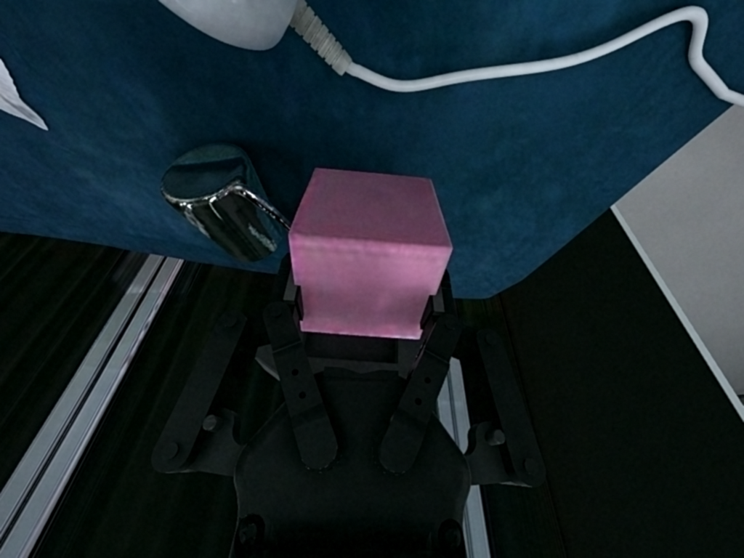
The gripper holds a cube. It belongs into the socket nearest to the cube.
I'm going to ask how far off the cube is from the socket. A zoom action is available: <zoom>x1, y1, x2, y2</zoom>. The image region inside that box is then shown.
<zoom>260, 170, 510, 420</zoom>
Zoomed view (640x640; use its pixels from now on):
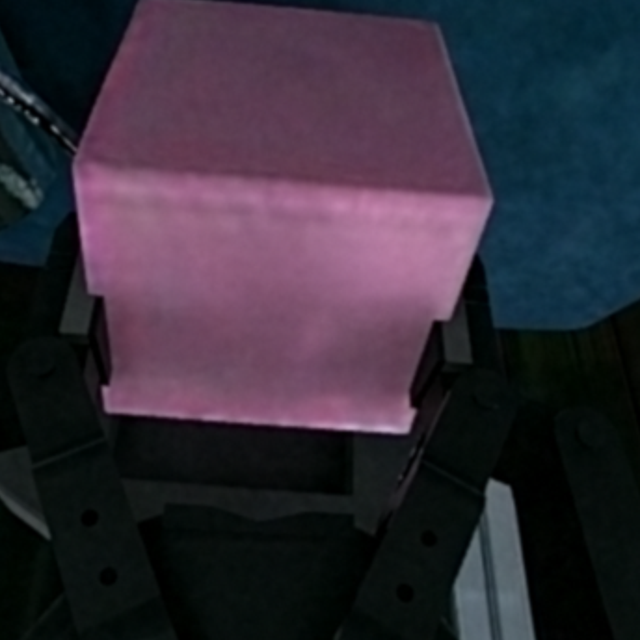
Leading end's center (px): (263, 315)
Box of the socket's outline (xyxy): [99, 270, 353, 496]
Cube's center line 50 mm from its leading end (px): (281, 158)
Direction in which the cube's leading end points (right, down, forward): [-0.10, 0.72, 0.69]
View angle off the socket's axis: 25.7 degrees
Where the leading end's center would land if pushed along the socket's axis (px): (256, 374)
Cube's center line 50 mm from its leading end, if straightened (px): (279, 193)

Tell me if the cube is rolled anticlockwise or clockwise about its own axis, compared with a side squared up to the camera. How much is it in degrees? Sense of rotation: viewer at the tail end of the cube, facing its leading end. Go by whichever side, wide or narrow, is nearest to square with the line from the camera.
Anticlockwise, 2.7 degrees

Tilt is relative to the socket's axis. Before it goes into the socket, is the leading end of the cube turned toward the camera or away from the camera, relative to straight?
toward

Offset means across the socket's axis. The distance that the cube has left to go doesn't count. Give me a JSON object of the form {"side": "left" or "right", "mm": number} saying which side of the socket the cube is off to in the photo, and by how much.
{"side": "right", "mm": 5.5}
